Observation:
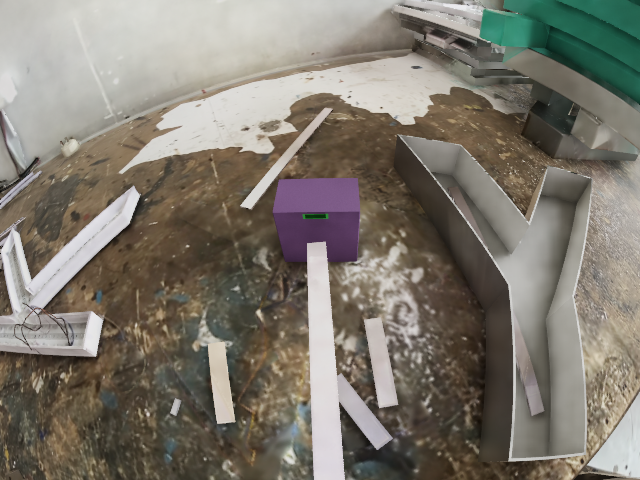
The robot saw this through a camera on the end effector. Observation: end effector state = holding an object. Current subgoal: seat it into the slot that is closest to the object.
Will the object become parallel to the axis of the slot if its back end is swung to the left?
yes
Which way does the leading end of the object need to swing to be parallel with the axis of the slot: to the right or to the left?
right
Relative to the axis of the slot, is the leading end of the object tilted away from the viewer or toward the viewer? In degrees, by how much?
away, 9 degrees
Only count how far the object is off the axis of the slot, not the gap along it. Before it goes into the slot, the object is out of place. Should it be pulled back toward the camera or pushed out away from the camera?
Pulled back
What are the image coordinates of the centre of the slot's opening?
[315, 216]
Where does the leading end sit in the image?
[316, 243]
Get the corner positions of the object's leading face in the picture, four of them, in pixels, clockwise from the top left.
[307, 243], [325, 241], [325, 243], [307, 245]
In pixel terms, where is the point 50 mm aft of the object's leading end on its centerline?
[319, 292]
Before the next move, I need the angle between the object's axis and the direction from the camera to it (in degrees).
43 degrees
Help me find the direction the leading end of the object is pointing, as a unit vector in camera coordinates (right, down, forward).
[-0.04, -0.67, 0.74]
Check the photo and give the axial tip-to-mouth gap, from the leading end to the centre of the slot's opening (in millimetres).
22 mm
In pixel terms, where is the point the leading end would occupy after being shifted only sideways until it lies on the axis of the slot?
[314, 236]
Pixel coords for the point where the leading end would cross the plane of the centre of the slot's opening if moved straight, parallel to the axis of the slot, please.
[317, 223]
